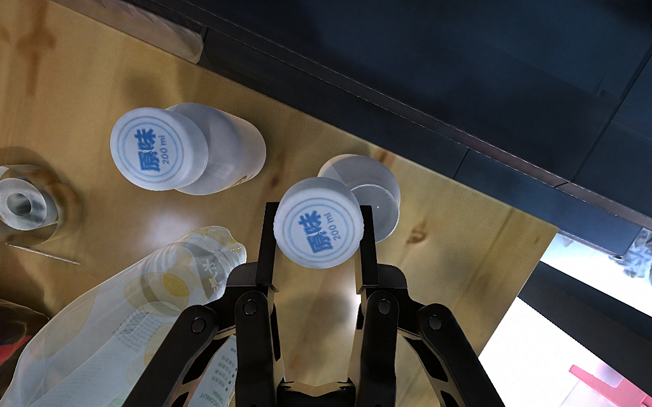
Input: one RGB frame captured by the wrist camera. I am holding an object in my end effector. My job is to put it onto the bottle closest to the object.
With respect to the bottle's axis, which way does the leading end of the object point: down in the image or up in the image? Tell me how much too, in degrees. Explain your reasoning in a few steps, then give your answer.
Leading end at (319, 216)
10 mm back along its center line: (319, 224)
If it were straight, that would be at (319, 221)
The difference has a component of 3.3 px down in the image
At about 2.13 px/mm, that's 3.3 / 2.13 = 1.5 mm
Its rear end leans asin(1.5 / 10) = 9° that way, so its leading end points up in the image
Answer: up, 9 degrees
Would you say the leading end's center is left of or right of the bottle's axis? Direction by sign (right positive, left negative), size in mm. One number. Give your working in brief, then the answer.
Leading end at (319, 216), bottle at (367, 214)
Gap along the axis ≈ 6.0 mm
Pushed straight on, it lands at (319, 213)
Its miss has a component of 48.1 px left
Scale that way ≈ 1.94 px/mm
Offset = 48.1 / 1.94 = 24.8 mm
Answer: -24.8
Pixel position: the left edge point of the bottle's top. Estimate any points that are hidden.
(335, 214)
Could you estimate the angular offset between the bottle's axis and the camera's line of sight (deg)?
17 degrees
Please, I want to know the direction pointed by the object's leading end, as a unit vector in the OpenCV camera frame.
[-0.01, -0.35, 0.94]
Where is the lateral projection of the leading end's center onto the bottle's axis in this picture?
(369, 217)
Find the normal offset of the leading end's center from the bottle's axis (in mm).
24.7 mm
